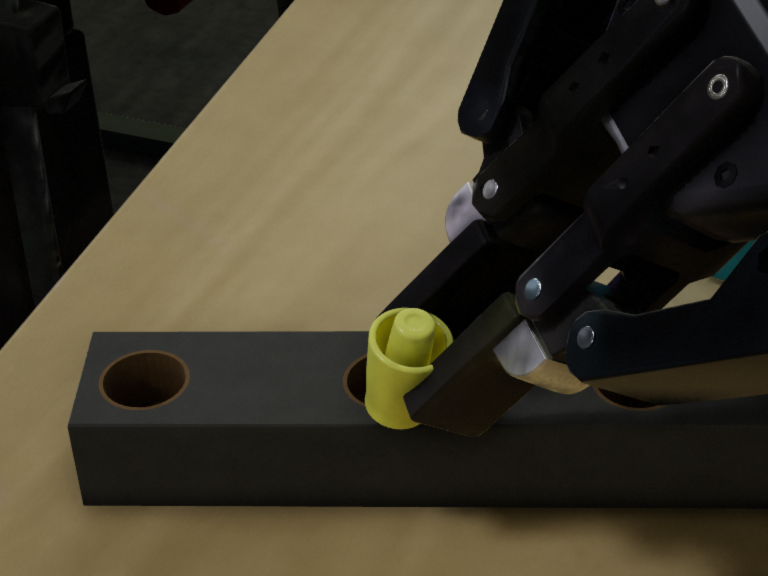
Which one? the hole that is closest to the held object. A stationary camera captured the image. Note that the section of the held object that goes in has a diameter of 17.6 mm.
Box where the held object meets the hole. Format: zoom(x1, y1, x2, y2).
zoom(290, 250, 570, 530)
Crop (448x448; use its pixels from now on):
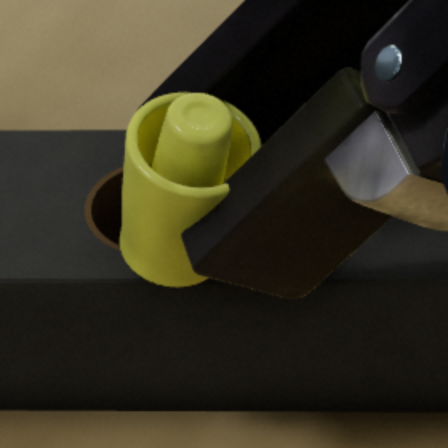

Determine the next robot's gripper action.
Swing the held object's back end 10° left and 10° to the far side, pivoting on its leading end. Shift the held object 1.6 mm left and 13.4 mm to the far side. Then slide it straight in.

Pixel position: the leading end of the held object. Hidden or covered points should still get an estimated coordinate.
[171, 245]

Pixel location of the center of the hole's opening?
[158, 207]

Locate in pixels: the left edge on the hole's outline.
[91, 210]

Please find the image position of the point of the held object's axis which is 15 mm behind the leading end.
[186, 177]

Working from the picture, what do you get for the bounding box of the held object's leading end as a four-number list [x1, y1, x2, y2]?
[119, 204, 223, 287]

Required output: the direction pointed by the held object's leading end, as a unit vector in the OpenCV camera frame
[-0.13, 0.66, 0.73]

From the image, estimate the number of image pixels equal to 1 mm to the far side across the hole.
4.5

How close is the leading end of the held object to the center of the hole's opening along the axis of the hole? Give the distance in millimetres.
4.4 mm

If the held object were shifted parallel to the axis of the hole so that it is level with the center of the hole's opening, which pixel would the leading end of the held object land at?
[172, 268]
